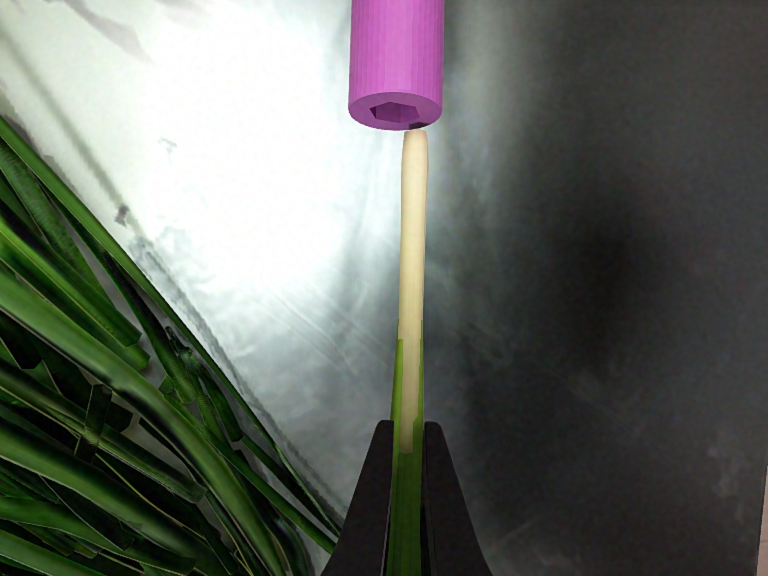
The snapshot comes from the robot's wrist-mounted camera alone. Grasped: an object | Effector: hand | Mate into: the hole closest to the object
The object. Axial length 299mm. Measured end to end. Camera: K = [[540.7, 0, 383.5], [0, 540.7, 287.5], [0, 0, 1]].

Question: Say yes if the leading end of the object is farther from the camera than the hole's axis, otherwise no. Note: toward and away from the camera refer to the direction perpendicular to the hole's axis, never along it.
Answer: Yes

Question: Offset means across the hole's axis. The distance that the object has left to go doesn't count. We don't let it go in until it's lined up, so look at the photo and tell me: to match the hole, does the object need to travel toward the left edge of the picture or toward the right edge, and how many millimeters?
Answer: Toward the left edge, 5.1 mm

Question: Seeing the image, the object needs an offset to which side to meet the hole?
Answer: The left

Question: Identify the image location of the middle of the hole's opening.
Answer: [395, 113]

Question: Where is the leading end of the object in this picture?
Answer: [416, 128]

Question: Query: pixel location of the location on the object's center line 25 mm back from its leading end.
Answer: [413, 230]

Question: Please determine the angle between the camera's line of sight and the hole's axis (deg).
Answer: 67

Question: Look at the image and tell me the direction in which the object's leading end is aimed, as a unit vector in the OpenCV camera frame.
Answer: [0.03, -1.00, 0.09]

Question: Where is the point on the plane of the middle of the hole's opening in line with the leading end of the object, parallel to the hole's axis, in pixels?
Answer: [416, 121]
